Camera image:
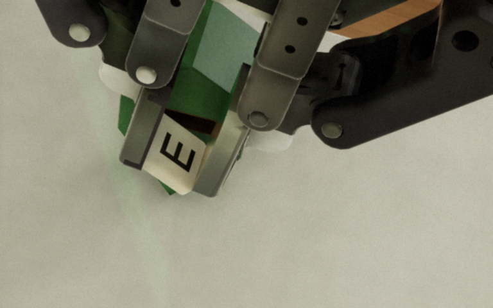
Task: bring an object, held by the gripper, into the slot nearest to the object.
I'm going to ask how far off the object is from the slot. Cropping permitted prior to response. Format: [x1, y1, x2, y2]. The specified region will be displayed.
[100, 60, 240, 200]
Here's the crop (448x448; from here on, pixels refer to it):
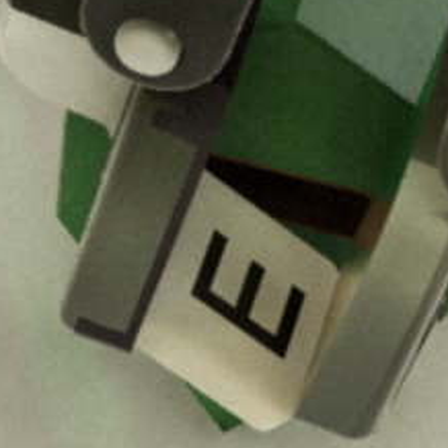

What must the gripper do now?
Twist the object 32 degrees counterclockwise, as seen from its tail end. Then push it straight in.

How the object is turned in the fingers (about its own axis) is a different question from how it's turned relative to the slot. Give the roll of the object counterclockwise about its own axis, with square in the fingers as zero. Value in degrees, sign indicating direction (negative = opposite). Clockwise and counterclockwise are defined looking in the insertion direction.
-23

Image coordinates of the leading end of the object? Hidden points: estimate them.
(255, 221)

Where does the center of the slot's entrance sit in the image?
(264, 192)

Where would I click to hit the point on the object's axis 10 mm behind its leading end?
(227, 301)

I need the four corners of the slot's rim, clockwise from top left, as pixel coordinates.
(162, 143), (374, 197), (365, 240), (157, 187)

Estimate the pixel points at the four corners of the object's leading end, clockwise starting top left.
(162, 175), (192, 154), (346, 267), (316, 286)

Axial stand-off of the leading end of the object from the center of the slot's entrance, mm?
3.9 mm

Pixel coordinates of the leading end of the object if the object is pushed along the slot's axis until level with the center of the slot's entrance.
(265, 191)

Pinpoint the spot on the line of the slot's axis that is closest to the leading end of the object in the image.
(255, 222)
